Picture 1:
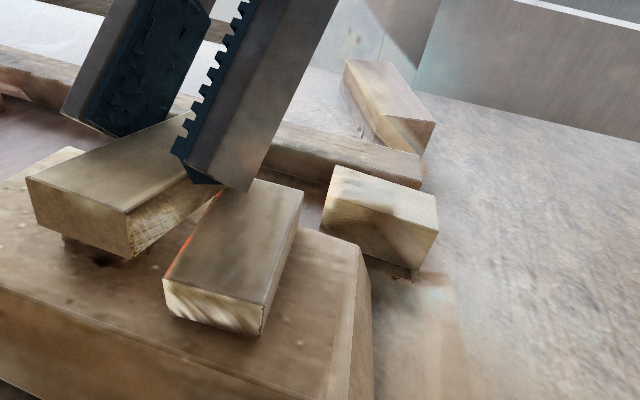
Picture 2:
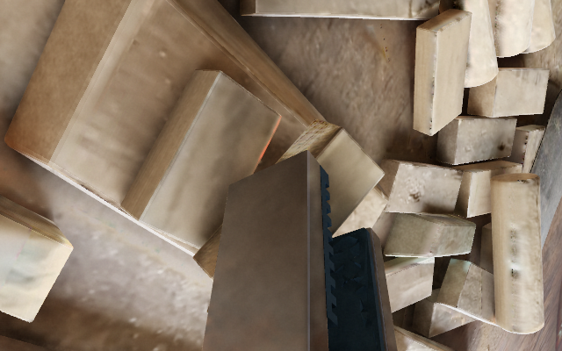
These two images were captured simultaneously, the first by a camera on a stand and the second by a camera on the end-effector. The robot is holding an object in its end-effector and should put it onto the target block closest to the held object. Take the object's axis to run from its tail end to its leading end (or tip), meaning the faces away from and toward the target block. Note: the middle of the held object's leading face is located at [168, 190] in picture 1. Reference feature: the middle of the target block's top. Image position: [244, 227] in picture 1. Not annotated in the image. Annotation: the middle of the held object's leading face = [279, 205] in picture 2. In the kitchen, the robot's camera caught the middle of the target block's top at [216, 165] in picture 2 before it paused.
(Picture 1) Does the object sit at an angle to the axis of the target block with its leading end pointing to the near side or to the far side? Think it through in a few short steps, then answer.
Leading end at [168, 190]
10 mm back along its center line: [167, 157]
If it were straight, that would be at [165, 158]
The difference has a component of 2.1 px to the far side
At about 2.34 px/mm, that's 2.1 / 2.34 = 0.9 mm
Its tail end leans asin(0.9 / 10) = 5° that way, so its leading end points to the near side
Answer: Near side

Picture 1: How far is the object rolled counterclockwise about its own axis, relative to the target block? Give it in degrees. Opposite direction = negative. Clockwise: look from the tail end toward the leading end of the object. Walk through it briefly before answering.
Across its leading end, its midline runs from [134, 175] to [204, 206]
Matched to the target block, that would run from [127, 179] to [210, 201]
So it's rolled about 14° clockwise
Answer: -14

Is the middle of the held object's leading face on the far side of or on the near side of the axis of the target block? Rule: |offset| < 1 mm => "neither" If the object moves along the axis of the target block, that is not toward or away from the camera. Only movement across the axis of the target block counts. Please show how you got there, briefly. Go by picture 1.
Picture 1: leading end at [168, 190], target block at [244, 227]
Picture 2: leading end at [279, 205], target block at [216, 165]
Let g be the gap along the axis, d the offset away from picture 1's camera, and s the offset to the right in picture 1
s ≈ -18.9 mm
In picture 1 it looks 8.9 mm out along the axis: 0.71 g + 0.7 d + 0.09 s = 8.9
In picture 2 it looks 3.7 mm across the axis (down is positive): 0.95 d + 0.3 s = 3.7
Solving: g = 5.2 mm, d = 9.9 mm
Answer: Far side

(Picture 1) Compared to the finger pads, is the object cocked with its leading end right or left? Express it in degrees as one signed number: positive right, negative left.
0
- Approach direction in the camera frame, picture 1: [-0.17, 0.75, 0.64]
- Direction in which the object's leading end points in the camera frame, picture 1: [-0.19, 0.81, 0.55]
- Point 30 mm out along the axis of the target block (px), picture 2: [281, 192]
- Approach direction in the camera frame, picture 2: [-0.58, -0.21, 0.79]
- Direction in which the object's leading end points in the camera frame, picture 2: [-0.52, -0.29, 0.80]
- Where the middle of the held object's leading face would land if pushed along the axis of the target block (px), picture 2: [269, 201]
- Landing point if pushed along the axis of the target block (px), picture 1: [170, 205]
